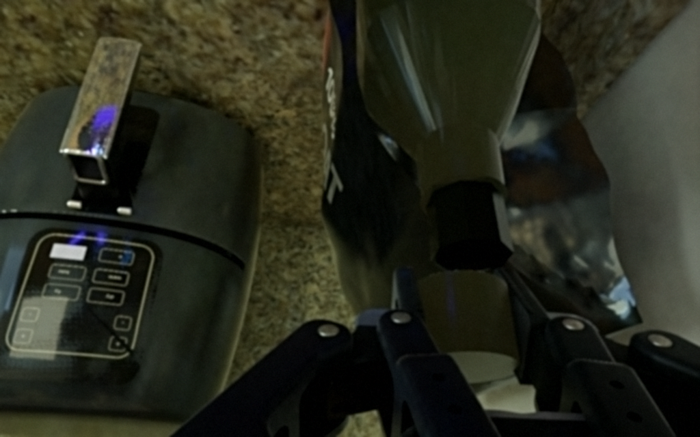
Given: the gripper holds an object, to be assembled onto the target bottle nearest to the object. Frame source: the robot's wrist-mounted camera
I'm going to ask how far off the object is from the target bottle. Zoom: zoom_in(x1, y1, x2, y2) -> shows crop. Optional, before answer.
zoom_in(300, 150, 530, 380)
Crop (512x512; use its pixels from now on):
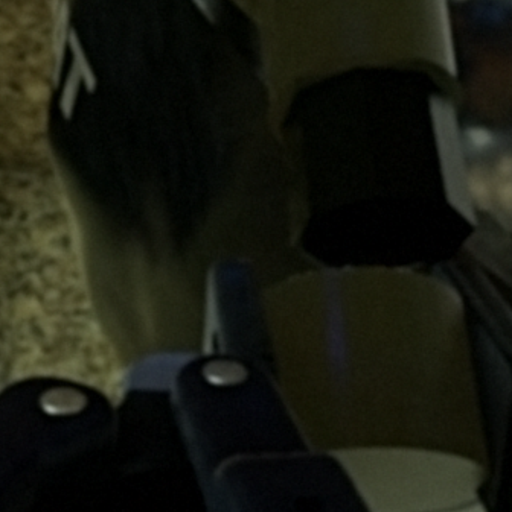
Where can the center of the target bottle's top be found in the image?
(382, 238)
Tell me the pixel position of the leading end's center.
(350, 314)
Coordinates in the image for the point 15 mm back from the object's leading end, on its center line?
(360, 411)
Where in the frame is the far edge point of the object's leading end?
(357, 356)
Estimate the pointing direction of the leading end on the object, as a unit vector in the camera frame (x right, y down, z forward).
[0.04, -0.83, 0.56]
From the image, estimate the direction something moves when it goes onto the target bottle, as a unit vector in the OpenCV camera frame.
[0.01, -0.85, 0.52]
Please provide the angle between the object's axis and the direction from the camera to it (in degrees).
65
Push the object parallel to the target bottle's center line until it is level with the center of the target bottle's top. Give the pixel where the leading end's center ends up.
(343, 257)
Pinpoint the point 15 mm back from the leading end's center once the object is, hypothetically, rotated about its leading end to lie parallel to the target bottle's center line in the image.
(362, 413)
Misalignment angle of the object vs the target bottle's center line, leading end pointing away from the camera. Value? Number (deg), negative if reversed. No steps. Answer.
3
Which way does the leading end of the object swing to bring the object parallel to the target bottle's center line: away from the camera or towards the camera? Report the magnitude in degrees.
3° towards
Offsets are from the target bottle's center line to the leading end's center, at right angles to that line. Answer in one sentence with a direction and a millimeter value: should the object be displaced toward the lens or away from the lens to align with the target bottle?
It should be displaced 5.2 mm toward the lens.
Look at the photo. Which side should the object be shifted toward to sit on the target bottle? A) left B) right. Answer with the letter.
B
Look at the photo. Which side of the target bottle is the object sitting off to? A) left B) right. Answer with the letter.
A
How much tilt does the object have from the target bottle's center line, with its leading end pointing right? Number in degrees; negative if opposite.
1
